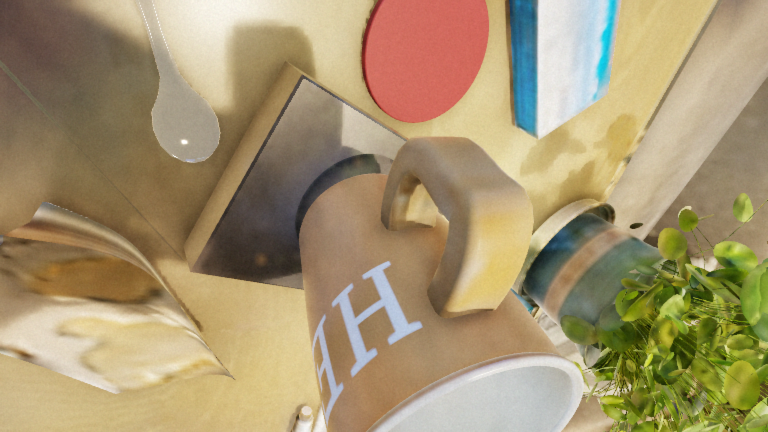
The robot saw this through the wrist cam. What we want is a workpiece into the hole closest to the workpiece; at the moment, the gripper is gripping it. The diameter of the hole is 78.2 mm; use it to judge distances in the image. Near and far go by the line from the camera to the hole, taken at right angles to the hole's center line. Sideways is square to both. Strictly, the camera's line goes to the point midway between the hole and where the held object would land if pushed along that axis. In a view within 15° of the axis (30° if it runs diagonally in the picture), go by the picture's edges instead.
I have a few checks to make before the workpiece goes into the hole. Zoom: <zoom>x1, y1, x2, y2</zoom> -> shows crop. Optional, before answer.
<zoom>220, 52, 600, 432</zoom>
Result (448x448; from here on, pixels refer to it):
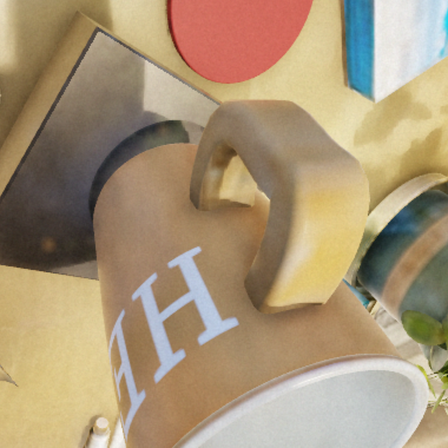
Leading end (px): (169, 208)
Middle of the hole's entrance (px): (160, 188)
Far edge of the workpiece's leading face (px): (202, 249)
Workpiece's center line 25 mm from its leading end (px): (184, 240)
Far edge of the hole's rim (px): (191, 225)
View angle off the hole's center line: 44 degrees
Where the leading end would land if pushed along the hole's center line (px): (153, 189)

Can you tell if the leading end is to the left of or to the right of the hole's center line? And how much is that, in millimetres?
Left, 3.2 mm

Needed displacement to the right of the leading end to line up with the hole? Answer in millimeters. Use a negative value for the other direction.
3.2

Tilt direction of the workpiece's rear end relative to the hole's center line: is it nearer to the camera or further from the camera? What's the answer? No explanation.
Nearer

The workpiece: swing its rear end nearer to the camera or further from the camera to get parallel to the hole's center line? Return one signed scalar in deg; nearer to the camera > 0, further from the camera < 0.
-8

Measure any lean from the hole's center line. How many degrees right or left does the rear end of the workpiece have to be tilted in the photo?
9° right.

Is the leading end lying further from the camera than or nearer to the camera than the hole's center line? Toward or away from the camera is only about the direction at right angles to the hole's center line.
Nearer

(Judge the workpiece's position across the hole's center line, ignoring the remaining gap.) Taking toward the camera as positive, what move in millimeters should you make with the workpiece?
-2.4 mm
